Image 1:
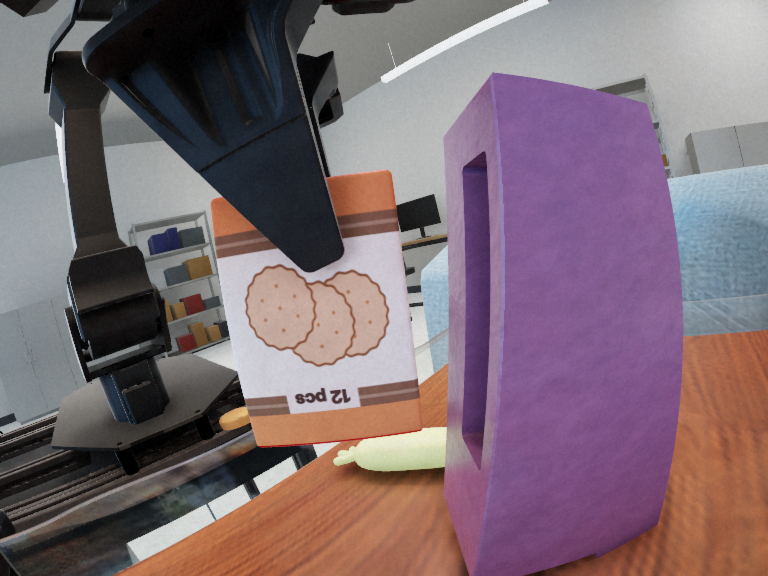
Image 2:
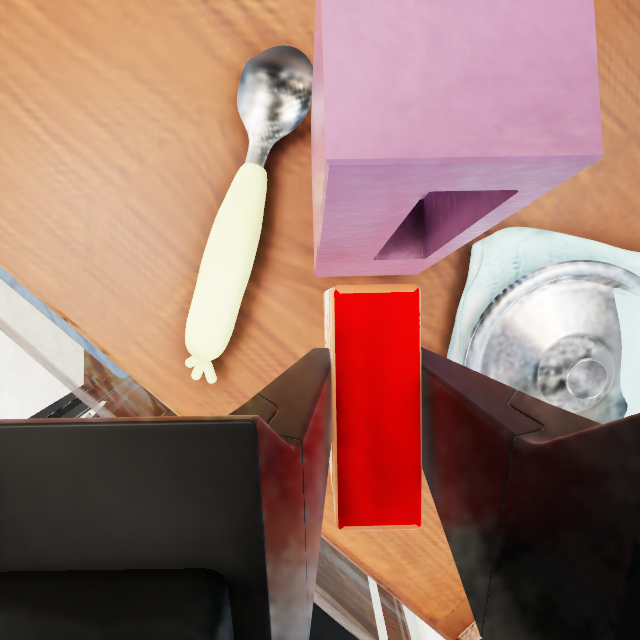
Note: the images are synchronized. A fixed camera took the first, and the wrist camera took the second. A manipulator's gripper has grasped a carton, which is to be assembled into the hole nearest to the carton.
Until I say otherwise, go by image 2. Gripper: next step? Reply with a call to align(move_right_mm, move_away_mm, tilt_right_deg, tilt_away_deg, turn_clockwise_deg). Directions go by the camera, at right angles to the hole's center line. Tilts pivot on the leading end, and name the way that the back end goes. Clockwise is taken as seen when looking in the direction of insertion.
align(18.5, 4.5, 1, -6, 1)
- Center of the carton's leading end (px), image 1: (406, 303)
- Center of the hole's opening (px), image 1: (476, 317)
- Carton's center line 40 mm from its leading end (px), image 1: (266, 322)
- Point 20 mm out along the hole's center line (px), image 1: (390, 322)
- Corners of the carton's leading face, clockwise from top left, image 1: (391, 167), (424, 432), (416, 407), (387, 180)
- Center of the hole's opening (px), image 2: (425, 235)
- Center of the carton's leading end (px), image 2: (358, 288)
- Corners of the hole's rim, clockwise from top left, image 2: (425, 191), (521, 189), (425, 258), (372, 260)
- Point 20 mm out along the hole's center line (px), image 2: (428, 307)
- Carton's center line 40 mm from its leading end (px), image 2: (360, 434)
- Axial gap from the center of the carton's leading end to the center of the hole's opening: 14.2 mm
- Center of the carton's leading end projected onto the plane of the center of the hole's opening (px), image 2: (356, 235)
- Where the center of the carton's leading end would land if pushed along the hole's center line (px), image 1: (456, 301)
